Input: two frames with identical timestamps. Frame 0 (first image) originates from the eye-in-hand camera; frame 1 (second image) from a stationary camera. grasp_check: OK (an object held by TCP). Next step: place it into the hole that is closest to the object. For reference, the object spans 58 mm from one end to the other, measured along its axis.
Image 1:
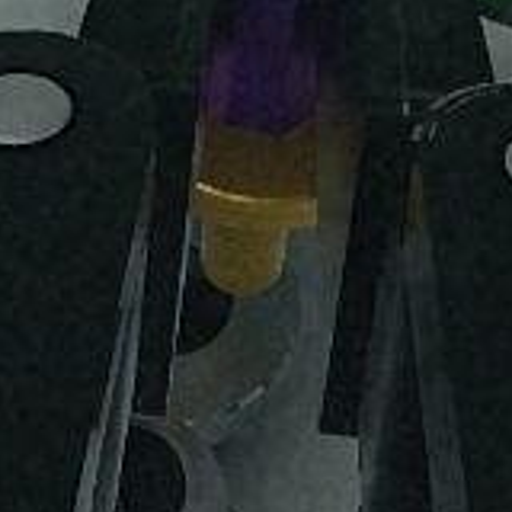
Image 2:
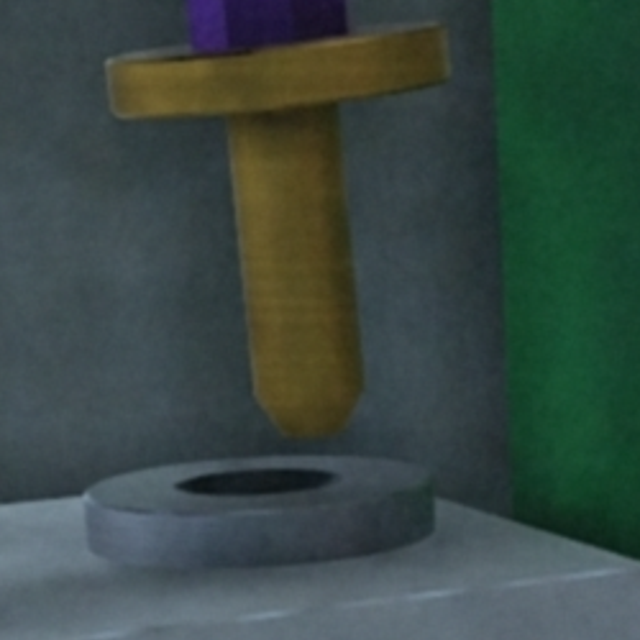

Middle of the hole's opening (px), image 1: (171, 296)
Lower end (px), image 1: (239, 274)
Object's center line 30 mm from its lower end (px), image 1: (265, 63)
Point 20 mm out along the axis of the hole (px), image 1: (179, 152)
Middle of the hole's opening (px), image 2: (257, 481)
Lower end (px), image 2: (314, 431)
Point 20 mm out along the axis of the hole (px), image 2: (243, 212)
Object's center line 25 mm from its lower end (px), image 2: (279, 83)
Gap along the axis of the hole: 4.3 mm
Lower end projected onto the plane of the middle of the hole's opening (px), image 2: (317, 489)
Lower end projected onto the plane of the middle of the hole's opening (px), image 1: (236, 303)
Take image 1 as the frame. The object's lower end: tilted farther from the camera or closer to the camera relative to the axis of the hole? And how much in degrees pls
Farther, 4.4 degrees
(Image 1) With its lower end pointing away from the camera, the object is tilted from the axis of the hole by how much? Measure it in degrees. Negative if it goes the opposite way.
+4.4
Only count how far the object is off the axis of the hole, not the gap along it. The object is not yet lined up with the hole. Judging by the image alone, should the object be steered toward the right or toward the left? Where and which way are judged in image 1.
Toward the left
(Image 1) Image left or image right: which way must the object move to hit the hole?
Image left
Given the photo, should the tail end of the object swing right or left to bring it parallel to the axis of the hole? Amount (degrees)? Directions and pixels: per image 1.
Left, 0.7 degrees
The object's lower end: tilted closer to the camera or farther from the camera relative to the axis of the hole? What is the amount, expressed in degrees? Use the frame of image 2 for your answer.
Farther, 3.4 degrees
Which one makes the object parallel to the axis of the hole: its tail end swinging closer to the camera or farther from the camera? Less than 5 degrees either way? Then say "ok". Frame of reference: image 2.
ok
